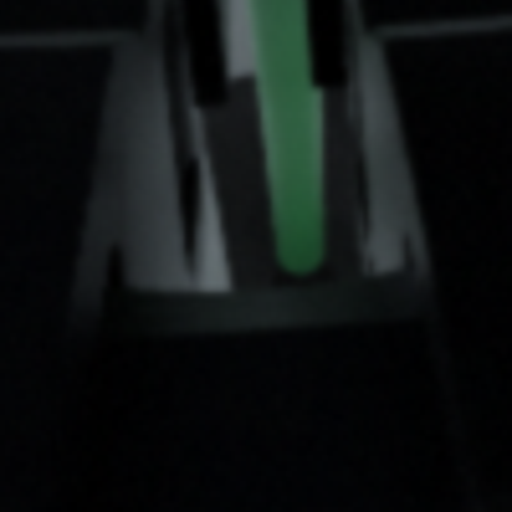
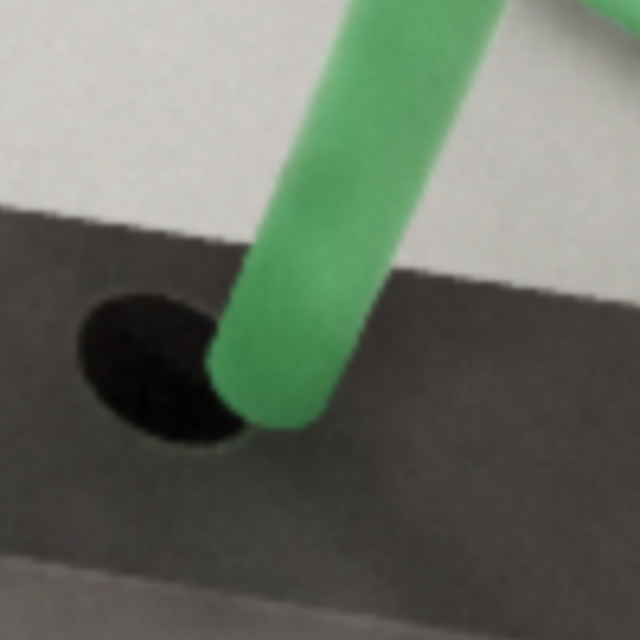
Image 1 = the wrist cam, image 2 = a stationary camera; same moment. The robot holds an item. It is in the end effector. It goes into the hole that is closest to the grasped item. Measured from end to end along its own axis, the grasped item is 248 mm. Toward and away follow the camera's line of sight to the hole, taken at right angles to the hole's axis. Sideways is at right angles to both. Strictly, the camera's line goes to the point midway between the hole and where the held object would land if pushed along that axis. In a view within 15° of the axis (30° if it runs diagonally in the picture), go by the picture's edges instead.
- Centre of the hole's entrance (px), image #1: (304, 288)
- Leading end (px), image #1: (300, 251)
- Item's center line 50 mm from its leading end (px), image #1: (292, 162)
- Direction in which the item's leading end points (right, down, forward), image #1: [0.06, 0.40, 0.91]
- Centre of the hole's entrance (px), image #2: (167, 367)
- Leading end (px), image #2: (268, 375)
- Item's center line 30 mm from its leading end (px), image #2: (385, 95)
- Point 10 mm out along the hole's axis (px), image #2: (209, 269)
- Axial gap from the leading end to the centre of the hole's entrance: 1 mm
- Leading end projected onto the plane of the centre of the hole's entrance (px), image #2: (261, 389)
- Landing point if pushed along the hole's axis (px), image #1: (301, 254)
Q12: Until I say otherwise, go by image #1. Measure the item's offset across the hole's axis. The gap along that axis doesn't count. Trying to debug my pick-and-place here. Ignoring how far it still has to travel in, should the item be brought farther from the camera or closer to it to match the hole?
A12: Closer
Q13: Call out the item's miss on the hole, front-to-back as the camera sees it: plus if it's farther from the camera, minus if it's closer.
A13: +6 mm
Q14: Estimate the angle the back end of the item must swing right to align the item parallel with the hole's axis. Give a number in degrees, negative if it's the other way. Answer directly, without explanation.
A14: -5
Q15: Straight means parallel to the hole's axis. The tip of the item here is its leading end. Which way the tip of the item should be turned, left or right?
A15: It should be turned to the right.
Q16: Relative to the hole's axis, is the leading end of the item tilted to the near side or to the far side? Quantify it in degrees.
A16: Far side, 6°
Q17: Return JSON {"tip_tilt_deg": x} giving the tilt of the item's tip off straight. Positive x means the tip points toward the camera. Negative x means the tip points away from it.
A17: {"tip_tilt_deg": -6}
